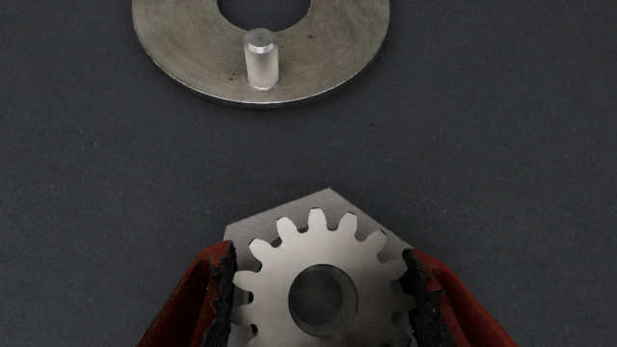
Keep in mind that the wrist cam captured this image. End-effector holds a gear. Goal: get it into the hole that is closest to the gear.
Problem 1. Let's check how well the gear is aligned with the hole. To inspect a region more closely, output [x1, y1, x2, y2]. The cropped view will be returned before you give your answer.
[180, 27, 500, 347]
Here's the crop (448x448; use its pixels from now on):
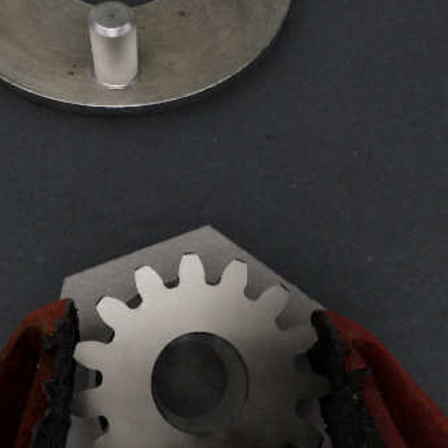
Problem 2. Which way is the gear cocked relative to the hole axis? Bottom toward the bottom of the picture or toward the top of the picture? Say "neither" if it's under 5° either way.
up
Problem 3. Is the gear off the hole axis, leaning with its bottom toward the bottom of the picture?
no
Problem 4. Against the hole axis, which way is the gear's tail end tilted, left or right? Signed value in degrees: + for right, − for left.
-0.7
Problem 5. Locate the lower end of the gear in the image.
(190, 378)
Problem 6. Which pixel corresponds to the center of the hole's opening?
(191, 378)
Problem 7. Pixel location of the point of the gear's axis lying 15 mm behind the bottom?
(195, 380)
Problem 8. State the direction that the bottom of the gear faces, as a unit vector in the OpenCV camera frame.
[-0.04, 0.29, 0.96]
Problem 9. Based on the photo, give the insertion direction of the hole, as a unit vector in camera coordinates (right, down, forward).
[-0.05, 0.41, 0.91]
